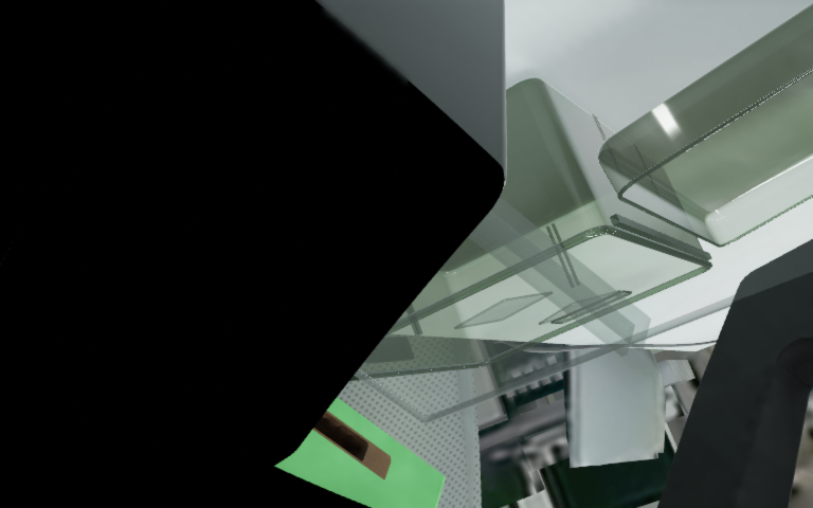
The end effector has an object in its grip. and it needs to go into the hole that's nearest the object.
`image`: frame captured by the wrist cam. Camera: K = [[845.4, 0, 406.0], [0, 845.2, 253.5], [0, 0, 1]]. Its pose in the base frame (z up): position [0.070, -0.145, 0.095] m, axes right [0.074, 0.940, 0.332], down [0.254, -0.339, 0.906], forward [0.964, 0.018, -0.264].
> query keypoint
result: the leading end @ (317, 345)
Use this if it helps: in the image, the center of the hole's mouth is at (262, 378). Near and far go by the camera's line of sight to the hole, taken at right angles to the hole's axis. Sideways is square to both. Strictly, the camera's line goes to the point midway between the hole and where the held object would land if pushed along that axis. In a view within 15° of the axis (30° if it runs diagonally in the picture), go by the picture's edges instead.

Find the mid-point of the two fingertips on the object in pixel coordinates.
(631, 120)

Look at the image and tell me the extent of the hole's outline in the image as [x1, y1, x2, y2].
[142, 288, 368, 461]

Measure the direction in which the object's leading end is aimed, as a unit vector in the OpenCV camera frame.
[-0.52, 0.36, 0.78]

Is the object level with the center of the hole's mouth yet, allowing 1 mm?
no

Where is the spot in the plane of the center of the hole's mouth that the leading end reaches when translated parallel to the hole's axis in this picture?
(262, 380)

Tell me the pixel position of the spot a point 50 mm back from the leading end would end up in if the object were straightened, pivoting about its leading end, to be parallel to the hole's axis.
(514, 220)

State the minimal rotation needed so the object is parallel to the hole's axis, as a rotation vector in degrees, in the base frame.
[-2, -2, -9]

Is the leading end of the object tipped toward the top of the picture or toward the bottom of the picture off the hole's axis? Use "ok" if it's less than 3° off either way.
ok

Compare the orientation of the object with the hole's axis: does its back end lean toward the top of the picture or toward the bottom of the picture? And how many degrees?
0.0°

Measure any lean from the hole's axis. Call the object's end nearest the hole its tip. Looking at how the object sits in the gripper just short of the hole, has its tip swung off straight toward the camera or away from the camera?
Its tip has swung 9.3° away from the camera.

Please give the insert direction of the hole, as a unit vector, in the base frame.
[0.70, -0.71, 0.00]
